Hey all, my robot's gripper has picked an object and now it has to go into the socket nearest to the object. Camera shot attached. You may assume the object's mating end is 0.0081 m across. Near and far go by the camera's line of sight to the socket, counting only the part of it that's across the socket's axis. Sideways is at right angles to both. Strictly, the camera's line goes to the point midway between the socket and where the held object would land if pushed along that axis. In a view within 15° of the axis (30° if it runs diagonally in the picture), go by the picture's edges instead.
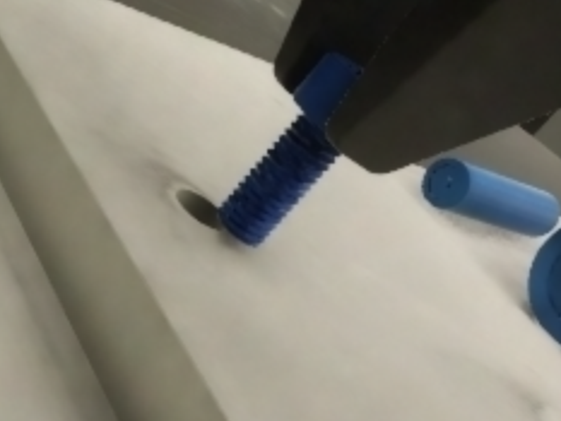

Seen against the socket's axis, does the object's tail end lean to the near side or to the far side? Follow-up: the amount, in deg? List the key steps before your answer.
Leading end at [237, 228]
10 mm back along its center line: [281, 177]
If it were straight, that would be at [278, 177]
The difference has a component of 1.2 px to the far side
At about 2.15 px/mm, that's 1.2 / 2.15 = 0.6 mm
Its tail end leans asin(0.6 / 10) = 3° that way, so its leading end points to the near side
So: far side, 3 degrees
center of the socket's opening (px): [202, 208]
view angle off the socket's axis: 68 degrees
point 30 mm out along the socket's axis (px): [328, 46]
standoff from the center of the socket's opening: 1.5 mm
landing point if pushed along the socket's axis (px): [231, 235]
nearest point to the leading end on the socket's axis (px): [208, 201]
